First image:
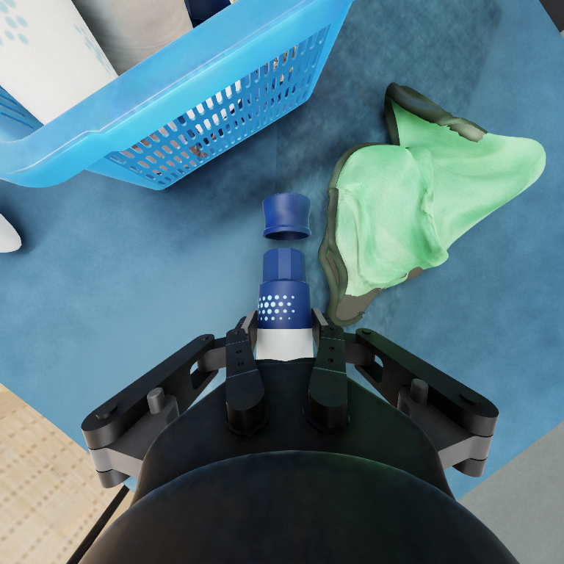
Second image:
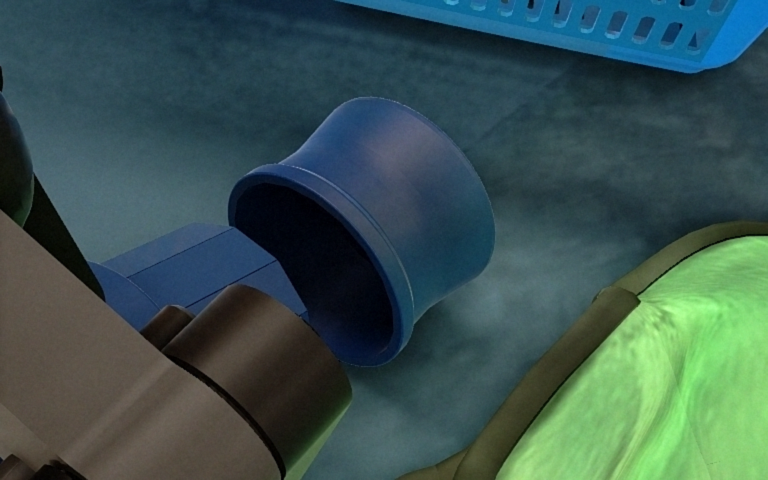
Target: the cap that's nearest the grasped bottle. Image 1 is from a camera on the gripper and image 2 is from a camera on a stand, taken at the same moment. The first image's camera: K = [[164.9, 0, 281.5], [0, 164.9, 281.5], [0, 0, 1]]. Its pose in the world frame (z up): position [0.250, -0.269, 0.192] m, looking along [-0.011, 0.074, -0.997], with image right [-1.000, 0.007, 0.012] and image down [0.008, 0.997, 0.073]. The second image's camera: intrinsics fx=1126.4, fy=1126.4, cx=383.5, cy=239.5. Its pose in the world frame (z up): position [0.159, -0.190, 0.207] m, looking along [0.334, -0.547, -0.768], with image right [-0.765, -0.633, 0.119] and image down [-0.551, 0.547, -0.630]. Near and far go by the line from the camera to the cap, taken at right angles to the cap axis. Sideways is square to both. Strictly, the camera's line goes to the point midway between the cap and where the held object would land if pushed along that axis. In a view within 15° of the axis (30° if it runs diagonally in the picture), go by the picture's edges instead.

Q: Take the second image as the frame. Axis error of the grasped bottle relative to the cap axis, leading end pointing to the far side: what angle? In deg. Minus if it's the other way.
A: 16
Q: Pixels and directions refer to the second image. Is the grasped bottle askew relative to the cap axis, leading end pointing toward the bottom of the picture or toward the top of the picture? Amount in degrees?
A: 8° down
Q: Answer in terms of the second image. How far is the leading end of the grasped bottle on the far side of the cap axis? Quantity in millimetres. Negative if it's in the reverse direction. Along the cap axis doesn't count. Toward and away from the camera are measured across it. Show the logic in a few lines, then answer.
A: The second image: leading end at [231, 323], cap at [311, 273]
The first image: leading end at [284, 256], cap at [286, 236]
Let g be the gap along the axis, d the offset away from the second image's camera, and s the offset downward in the second image
s ≈ -2.8 mm
In the second image it looks 18.0 mm out along the axis: 0.87 g + 0.49 d = 18.0
In the first image it looks -3.0 mm across the axis (right is positive): -0.46 d + 0.89 s = -3.0
Solving: g = 20.1 mm, d = 1.1 mm
So: 1.1
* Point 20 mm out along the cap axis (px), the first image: [287, 256]
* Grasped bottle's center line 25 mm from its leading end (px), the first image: [284, 280]
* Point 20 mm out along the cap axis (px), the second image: [242, 332]
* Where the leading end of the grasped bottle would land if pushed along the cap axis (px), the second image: [300, 265]
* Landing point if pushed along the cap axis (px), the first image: [283, 236]
